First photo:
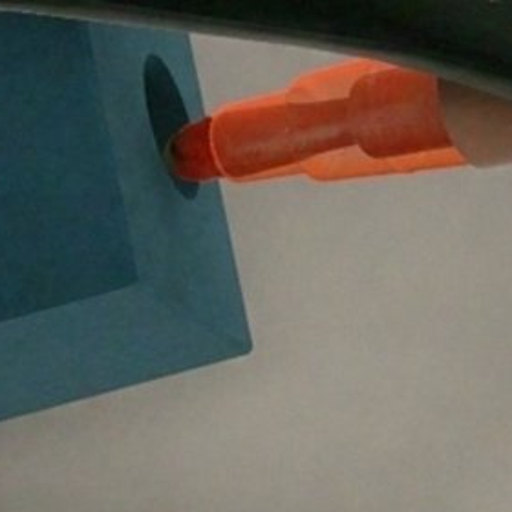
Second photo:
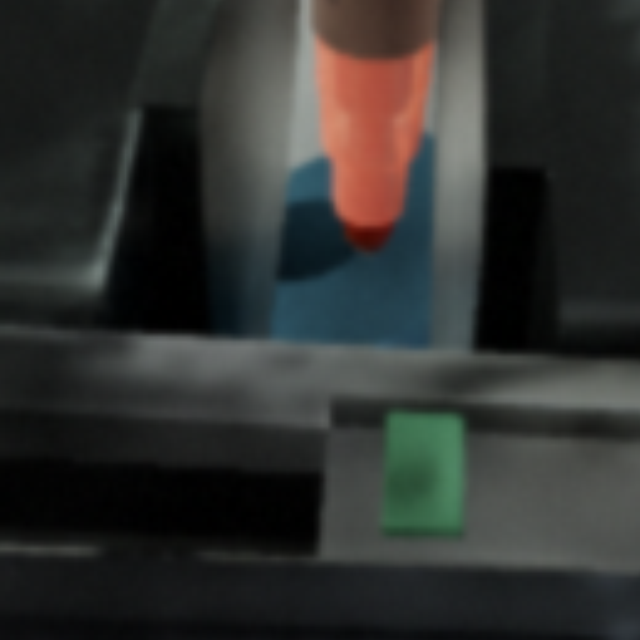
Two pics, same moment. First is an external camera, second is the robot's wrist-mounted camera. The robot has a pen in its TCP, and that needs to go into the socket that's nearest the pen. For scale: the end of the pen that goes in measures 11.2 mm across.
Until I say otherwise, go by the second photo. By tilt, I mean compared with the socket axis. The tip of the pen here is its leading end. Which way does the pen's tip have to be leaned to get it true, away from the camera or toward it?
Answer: Toward
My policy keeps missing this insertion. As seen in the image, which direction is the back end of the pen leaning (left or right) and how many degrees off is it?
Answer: Right, 11.0 degrees
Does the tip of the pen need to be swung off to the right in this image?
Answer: Yes.
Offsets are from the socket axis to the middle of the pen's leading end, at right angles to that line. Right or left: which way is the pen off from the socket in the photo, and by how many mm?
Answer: Right, 5.5 mm
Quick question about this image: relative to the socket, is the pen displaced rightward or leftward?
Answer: It's displaced rightward.
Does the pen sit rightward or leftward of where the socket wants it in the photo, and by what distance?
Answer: Rightward, 5.5 mm
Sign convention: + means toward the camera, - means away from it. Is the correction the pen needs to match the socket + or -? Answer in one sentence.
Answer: The correction is -.
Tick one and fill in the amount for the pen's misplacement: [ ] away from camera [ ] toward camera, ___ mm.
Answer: Toward camera, 4.8 mm
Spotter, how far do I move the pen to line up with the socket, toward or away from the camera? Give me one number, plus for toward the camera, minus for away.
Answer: -4.8 mm
